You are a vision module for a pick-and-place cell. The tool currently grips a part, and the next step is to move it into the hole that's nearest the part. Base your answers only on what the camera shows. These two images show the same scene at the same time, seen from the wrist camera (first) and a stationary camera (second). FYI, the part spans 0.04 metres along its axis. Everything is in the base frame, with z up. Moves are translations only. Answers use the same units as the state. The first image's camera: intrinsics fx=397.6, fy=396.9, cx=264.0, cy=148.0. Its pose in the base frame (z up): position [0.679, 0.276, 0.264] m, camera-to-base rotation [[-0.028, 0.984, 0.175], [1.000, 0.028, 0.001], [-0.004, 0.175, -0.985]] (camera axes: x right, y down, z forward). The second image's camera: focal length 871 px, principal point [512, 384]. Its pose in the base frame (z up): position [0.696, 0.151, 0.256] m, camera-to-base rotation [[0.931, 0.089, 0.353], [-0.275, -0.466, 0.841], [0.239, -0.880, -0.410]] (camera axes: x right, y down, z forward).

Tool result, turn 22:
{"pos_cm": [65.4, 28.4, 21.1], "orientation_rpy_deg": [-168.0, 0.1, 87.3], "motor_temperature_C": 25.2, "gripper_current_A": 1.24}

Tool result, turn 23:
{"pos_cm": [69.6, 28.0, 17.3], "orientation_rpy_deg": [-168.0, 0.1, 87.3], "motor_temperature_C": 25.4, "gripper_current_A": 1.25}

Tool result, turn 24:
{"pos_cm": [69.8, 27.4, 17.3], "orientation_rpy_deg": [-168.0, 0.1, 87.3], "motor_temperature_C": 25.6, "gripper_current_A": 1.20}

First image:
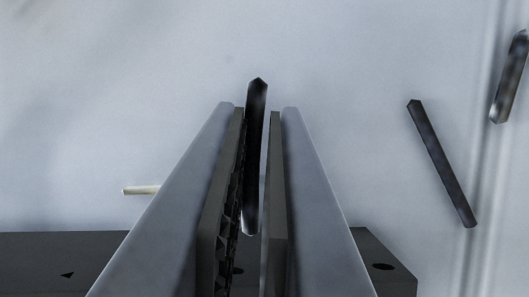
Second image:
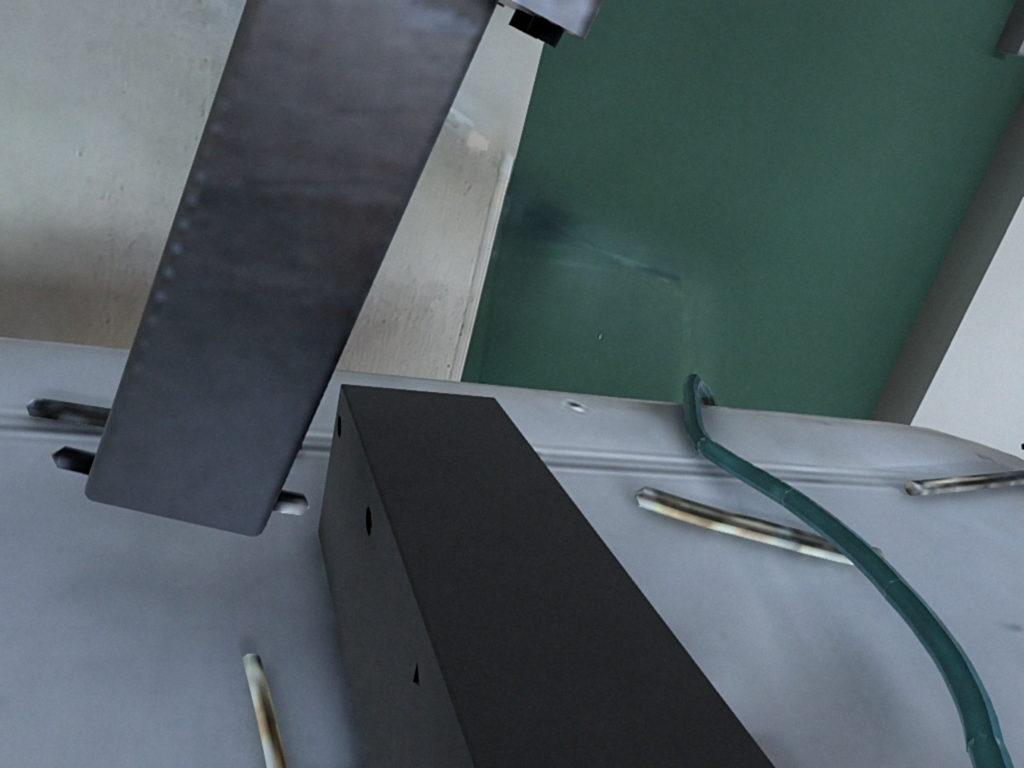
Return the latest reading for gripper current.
1.20 A
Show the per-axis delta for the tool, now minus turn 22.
[4.4, -1.0, -3.8]
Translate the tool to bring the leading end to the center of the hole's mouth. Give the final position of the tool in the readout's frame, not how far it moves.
[70.7, 27.0, 17.3]
